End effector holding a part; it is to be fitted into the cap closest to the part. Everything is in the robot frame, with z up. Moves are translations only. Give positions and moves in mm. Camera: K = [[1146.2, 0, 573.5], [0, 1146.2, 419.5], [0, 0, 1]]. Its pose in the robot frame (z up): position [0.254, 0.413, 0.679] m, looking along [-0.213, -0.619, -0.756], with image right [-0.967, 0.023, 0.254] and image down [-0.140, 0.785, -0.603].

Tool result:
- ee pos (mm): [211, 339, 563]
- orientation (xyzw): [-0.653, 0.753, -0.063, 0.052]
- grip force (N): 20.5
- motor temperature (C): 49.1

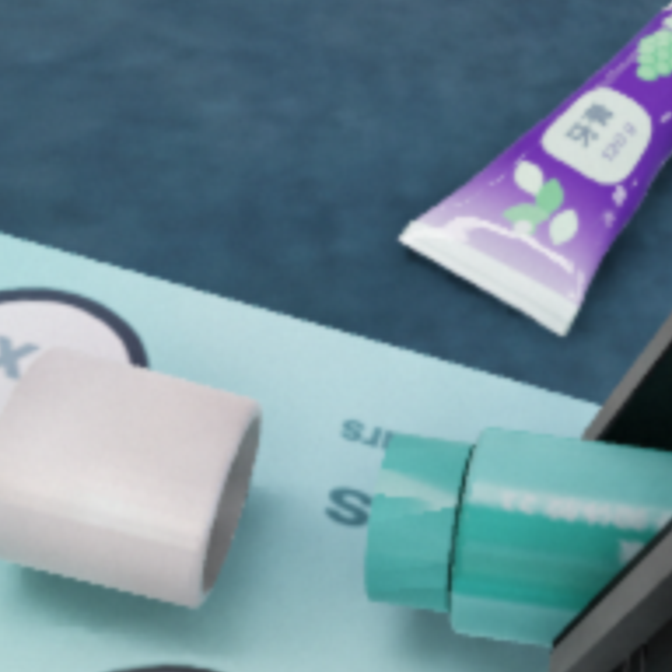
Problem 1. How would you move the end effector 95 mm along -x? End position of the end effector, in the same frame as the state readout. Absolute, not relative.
[116, 339, 563]
